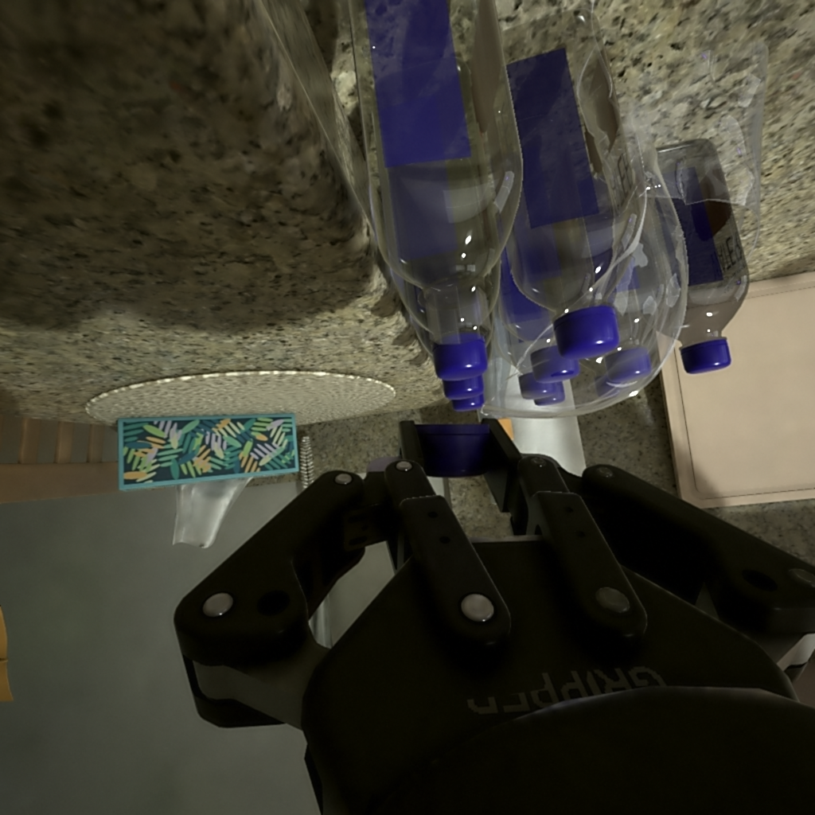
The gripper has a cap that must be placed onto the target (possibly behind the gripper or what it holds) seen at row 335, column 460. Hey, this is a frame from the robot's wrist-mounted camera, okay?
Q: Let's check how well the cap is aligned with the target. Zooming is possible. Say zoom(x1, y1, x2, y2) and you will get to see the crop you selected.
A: zoom(300, 240, 560, 500)
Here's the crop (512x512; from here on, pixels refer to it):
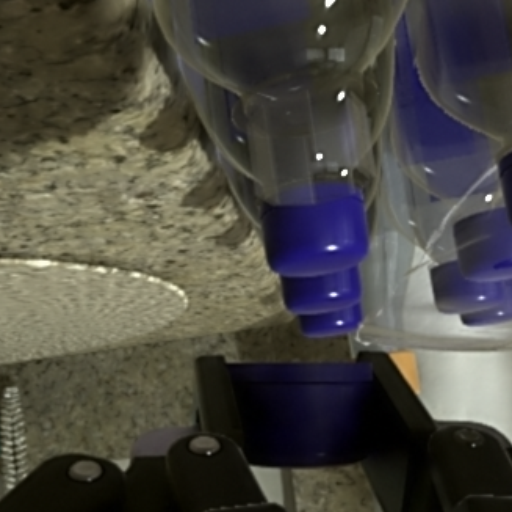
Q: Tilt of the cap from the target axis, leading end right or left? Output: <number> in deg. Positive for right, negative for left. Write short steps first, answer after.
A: Leading end at (296, 362)
20 mm back along its center line: (296, 461)
If it were straight, that would be at (309, 461)
The difference has a component of 12.8 px left
At about 4.97 px/mm, that's 12.8 / 4.97 = 2.6 mm
Its tail end leans asin(2.6 / 20) = 7° that way, so its leading end points right
Final answer: 7
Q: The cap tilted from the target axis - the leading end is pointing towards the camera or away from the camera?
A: Towards
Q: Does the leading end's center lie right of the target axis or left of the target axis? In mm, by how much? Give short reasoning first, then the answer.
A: Leading end at (296, 362), target at (315, 186)
Gap along the axis ≈ 36.9 mm
Pushed straight on, it lands at (272, 190)
Its miss has a component of 43.0 px left
Scale that way ≈ 4.75 px/mm
Offset = 43.0 / 4.75 = 9.1 mm
Final answer: Left, 9.1 mm
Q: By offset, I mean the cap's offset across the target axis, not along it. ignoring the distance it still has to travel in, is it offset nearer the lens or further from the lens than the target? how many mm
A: nearer the lens, 2.6 mm
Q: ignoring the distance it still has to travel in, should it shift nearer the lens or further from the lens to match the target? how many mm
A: further from the lens, 2.6 mm
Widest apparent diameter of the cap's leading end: 151 px
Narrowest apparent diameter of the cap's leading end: 2 px
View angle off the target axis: 72 degrees
